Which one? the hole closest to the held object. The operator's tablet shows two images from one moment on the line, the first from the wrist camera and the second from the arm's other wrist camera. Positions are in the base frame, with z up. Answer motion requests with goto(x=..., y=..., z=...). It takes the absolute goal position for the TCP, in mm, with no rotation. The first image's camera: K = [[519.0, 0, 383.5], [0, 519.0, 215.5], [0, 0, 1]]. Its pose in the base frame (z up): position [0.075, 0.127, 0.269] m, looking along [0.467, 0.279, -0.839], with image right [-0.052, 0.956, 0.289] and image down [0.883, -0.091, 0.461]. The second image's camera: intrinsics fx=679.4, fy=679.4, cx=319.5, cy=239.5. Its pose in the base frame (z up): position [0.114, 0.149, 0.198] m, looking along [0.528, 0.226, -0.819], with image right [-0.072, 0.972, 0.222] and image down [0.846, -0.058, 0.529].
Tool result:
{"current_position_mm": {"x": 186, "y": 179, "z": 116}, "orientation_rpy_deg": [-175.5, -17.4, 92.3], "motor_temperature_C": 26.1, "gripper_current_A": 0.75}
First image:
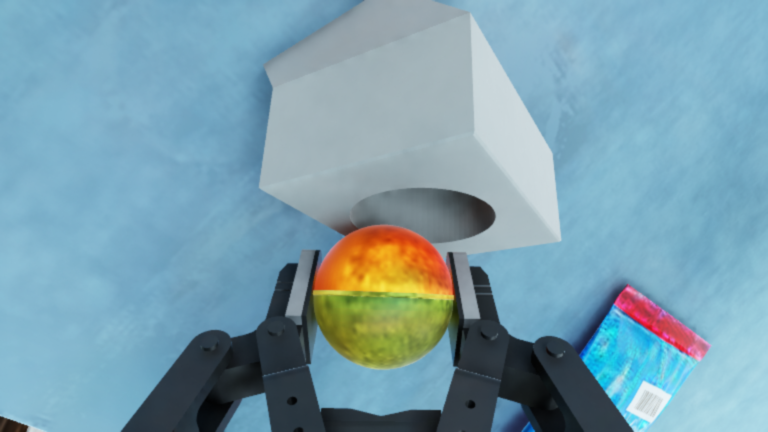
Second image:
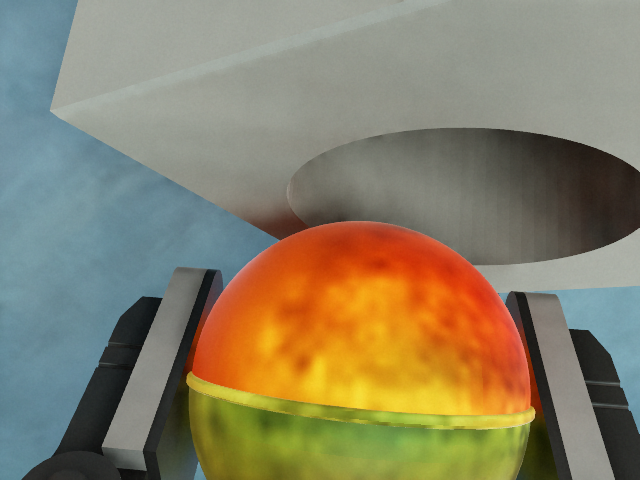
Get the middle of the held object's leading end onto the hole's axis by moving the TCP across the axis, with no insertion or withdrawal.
goto(x=184, y=190, z=121)

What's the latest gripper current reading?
0.75 A
